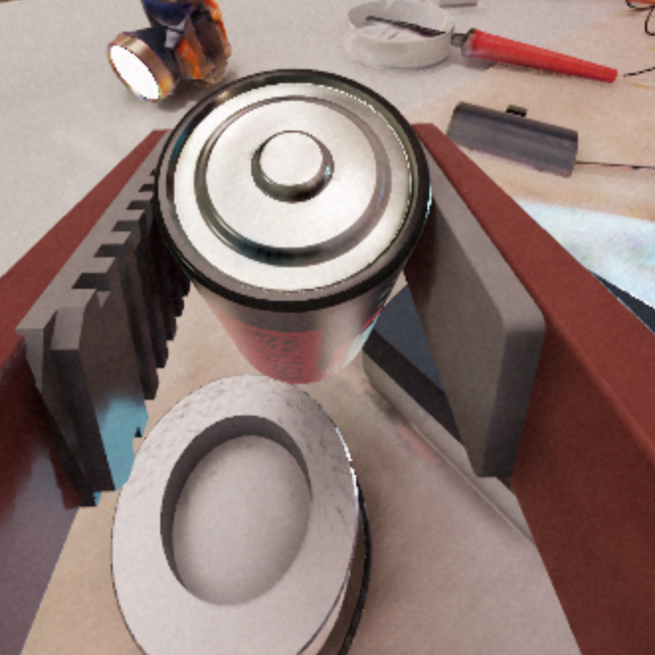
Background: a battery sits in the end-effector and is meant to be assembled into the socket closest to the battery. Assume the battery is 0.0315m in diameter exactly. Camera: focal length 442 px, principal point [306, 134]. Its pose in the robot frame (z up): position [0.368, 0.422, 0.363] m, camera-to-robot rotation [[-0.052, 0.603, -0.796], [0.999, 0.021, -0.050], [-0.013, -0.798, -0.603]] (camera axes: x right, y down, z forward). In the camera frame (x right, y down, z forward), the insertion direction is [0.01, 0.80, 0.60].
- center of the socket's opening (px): [237, 497]
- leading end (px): [300, 302]
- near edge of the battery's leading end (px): [318, 381]
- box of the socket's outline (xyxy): [160, 414, 311, 605]
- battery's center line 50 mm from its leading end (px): [293, 196]
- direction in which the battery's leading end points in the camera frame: [0.00, 0.58, 0.81]
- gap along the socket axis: 3.9 cm
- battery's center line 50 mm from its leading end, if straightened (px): [292, 115]
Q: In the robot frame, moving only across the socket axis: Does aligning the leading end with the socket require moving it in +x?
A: yes
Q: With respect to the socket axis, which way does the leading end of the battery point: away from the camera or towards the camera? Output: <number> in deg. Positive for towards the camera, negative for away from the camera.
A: -17
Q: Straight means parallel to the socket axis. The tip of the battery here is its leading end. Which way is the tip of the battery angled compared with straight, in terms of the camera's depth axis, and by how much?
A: Away from the camera, 17°
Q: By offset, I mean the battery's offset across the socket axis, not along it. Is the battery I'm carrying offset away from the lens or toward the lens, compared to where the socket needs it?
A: It's offset away from the lens.
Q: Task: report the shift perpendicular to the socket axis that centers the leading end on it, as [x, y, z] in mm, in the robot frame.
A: [25.3, -13.7, 0.0]
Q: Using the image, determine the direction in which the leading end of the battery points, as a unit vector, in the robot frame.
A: [-0.30, -0.02, -0.95]
